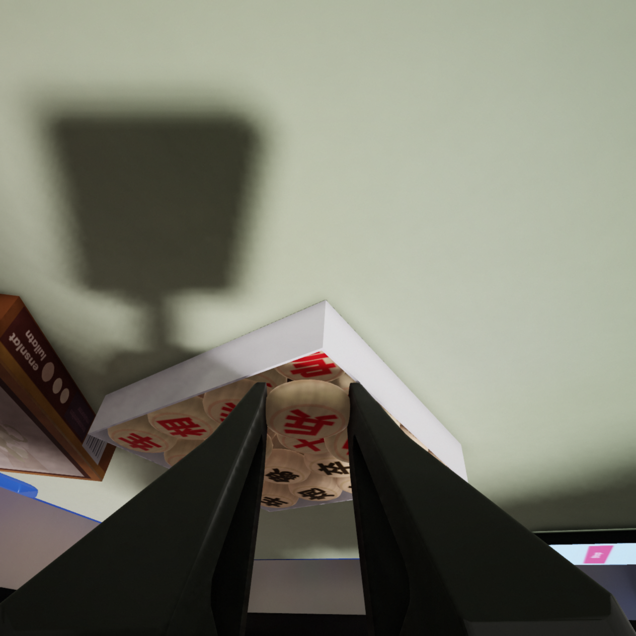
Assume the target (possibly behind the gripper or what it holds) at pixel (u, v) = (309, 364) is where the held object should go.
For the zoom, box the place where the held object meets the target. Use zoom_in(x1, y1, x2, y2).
zoom_in(200, 280, 370, 450)
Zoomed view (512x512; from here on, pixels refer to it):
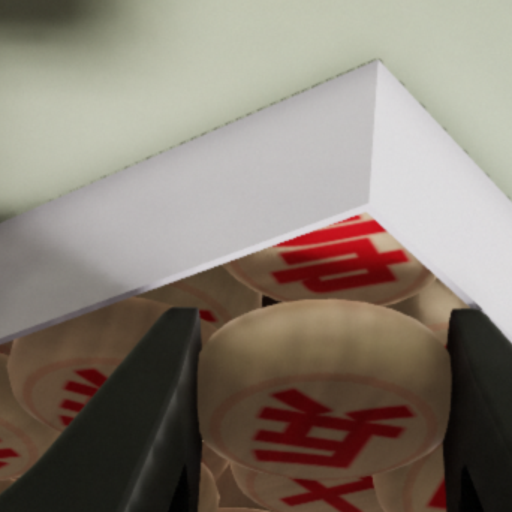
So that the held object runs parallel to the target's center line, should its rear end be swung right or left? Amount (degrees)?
4° left
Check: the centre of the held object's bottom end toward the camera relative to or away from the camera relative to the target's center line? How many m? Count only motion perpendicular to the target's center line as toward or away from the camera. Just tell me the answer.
0.0043 m away
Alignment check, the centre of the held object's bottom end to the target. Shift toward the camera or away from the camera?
Toward
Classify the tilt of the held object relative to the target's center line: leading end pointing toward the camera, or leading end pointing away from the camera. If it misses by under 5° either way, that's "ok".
ok
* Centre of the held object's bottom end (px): (323, 358)
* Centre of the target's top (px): (329, 254)
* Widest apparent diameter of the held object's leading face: 250 px
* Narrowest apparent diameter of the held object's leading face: 128 px
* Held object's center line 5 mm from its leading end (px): (323, 403)
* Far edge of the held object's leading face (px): (318, 418)
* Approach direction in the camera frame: [0.06, -0.75, 0.66]
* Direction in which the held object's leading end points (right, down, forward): [-0.02, -0.74, 0.67]
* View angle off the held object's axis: 60°
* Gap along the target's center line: 0.0097 m
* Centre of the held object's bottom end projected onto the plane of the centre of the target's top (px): (330, 277)
